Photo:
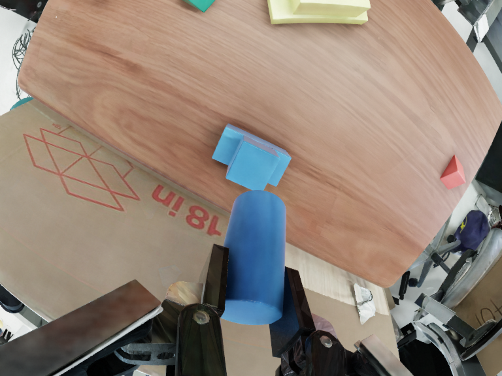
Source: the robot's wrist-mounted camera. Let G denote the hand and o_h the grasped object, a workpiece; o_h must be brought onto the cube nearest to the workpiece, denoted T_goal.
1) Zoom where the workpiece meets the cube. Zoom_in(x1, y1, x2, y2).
zoom_in(120, 116, 380, 376)
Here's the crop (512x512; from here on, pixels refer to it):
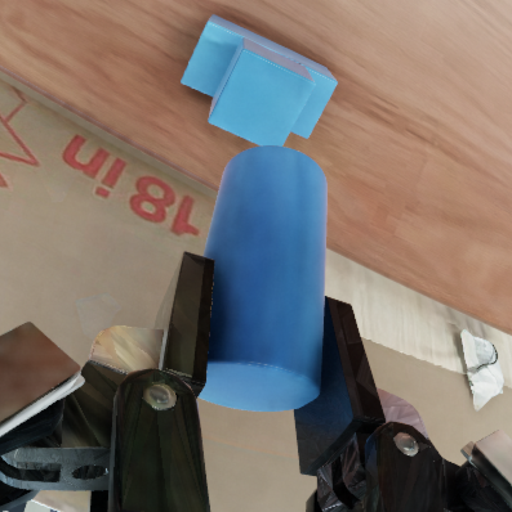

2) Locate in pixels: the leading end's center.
(274, 184)

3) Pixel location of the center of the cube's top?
(261, 103)

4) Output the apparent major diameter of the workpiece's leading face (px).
105

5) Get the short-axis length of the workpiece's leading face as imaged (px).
74

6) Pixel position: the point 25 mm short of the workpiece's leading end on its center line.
(265, 254)

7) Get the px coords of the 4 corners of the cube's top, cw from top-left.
(243, 47), (317, 83), (278, 155), (206, 122)

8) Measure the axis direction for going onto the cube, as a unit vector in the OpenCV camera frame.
[-0.03, -0.36, 0.93]

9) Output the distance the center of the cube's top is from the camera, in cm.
16.8 cm

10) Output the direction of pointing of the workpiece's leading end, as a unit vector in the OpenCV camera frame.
[0.12, -0.64, 0.76]

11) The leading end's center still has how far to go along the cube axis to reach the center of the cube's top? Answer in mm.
41 mm

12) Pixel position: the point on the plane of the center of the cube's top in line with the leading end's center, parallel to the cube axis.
(267, 135)

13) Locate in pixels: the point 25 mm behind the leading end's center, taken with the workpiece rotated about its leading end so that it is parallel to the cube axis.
(281, 230)

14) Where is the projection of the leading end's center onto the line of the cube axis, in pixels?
(266, 144)

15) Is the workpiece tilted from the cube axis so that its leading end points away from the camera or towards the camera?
towards

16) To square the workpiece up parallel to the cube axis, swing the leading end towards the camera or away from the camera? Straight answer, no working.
away

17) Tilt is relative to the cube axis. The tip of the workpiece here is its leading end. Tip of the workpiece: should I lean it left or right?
Left.

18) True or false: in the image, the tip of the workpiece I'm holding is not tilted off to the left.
True

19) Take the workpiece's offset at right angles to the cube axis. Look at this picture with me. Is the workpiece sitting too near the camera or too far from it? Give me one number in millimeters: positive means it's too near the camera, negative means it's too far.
-12 mm

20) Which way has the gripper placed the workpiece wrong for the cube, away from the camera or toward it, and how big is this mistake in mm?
Away from the camera, 12 mm.

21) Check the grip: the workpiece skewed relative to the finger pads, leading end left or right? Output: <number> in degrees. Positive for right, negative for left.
0
